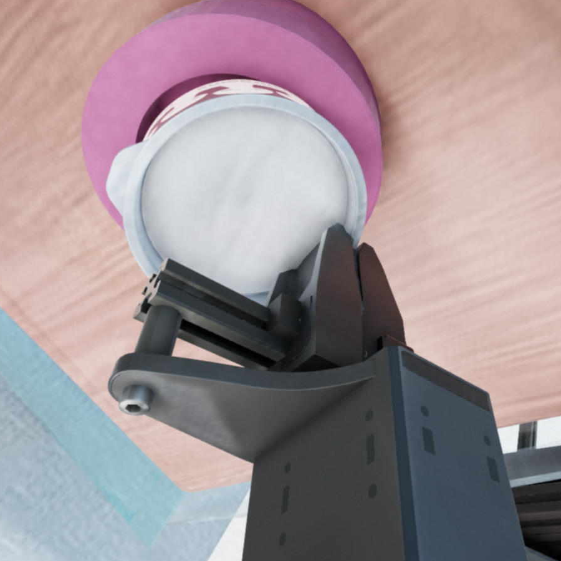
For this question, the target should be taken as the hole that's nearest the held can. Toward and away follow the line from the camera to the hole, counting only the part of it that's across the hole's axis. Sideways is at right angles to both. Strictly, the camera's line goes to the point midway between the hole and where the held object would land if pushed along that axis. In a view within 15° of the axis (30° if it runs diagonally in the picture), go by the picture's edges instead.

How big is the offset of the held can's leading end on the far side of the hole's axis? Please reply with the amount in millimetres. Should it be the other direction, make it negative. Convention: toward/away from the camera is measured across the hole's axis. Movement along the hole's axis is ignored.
-3.9
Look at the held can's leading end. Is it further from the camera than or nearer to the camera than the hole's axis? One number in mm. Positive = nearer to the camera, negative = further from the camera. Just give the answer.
3.9
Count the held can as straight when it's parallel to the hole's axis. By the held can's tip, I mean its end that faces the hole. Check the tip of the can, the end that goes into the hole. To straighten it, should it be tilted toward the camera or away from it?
Toward the camera
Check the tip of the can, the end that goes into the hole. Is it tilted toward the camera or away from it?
Away from it
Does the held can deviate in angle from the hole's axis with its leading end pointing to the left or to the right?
Left
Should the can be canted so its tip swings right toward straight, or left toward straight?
Right
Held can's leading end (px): (242, 179)
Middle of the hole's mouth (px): (234, 168)
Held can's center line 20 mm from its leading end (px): (247, 199)
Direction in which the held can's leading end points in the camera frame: [-0.26, -0.35, 0.90]
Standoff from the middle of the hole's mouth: 11.9 mm
